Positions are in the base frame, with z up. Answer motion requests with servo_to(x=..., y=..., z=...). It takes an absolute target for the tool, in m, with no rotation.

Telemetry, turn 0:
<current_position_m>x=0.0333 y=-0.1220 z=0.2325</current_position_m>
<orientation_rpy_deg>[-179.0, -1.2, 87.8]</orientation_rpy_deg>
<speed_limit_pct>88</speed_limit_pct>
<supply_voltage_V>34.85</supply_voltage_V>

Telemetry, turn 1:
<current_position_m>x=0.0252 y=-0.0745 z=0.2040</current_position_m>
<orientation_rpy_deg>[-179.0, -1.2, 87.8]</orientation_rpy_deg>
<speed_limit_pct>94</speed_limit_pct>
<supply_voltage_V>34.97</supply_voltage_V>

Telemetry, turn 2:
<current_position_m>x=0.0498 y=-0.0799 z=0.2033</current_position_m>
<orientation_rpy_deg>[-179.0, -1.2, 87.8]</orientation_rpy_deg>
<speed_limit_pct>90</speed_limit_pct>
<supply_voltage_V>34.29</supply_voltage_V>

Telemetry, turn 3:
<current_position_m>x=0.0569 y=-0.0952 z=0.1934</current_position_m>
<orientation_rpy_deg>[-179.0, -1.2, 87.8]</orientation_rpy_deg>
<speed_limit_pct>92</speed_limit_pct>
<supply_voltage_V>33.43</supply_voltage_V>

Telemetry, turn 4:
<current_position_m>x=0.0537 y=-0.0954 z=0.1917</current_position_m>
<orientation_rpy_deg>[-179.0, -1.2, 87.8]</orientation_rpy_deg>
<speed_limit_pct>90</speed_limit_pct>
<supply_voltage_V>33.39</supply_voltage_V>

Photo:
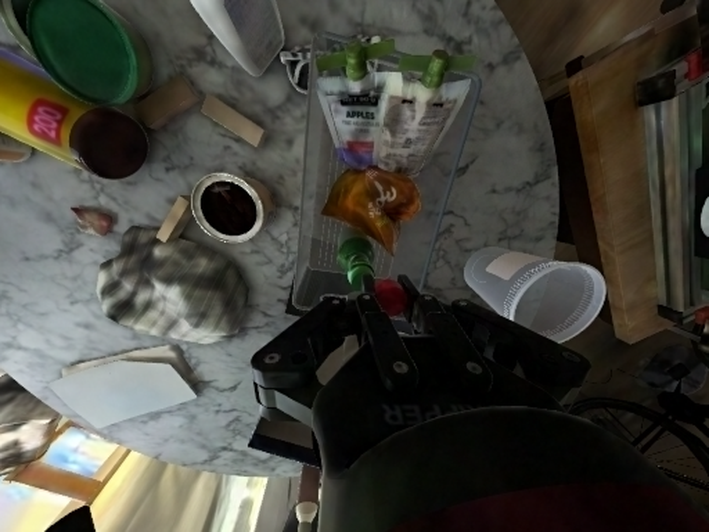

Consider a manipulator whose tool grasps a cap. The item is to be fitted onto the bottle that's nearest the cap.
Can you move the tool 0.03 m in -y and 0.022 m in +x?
servo_to(x=0.0757, y=-0.1254, z=0.1917)
